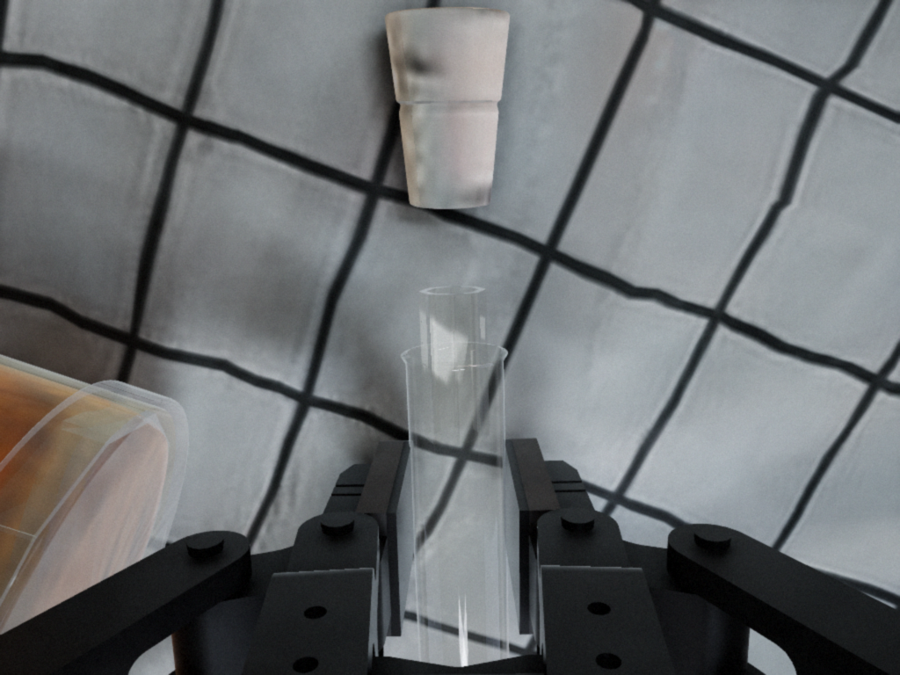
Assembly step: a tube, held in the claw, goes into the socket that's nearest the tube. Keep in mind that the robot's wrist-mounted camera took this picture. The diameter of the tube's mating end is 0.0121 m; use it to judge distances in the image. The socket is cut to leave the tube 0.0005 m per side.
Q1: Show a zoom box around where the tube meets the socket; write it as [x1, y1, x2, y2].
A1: [230, 120, 660, 550]
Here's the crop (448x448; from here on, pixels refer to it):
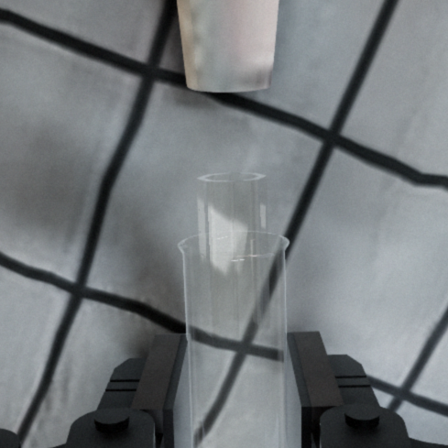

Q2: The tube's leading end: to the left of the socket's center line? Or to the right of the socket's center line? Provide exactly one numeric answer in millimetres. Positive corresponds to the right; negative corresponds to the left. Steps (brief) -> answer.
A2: Leading end at (231, 176), socket at (229, 86)
Gap along the axis ≈ 16.8 mm
Pushed straight in, it lands at (230, 85)
Its miss has a component of 1.1 px to the right
Scale that way ≈ 5.66 px/mm
Offset = 1.1 / 5.66 = 0.2 mm
=> 0.2

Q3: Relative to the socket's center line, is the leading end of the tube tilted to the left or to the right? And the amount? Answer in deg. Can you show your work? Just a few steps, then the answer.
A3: Leading end at (231, 176)
50 mm back along its center line: (239, 428)
If it were straight, that would be at (235, 415)
The difference has a component of 4.3 px to the right
At about 4.99 px/mm, that's 4.3 / 4.99 = 0.9 mm
Its back end leans asin(0.9 / 50) = 1° that way, so its leading end points to the left
=> 1 degree left

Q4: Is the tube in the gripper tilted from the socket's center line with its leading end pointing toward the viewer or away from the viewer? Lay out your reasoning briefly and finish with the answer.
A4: Leading end at (231, 176)
50 mm back along its center line: (239, 428)
If it were straight, that would be at (235, 415)
The difference has a component of 14.6 px toward the viewer
At about 2.7 px/mm, that's 14.6 / 2.7 = 5.4 mm
Its back end leans asin(5.4 / 50) = 6° that way, so its leading end points away from the viewer
=> away

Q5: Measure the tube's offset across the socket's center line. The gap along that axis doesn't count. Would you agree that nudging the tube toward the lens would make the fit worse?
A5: No

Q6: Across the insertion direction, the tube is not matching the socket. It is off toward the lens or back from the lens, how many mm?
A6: Back from the lens, 2.2 mm.

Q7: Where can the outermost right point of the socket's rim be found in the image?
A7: (267, 86)

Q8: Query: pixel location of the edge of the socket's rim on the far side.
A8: (229, 82)
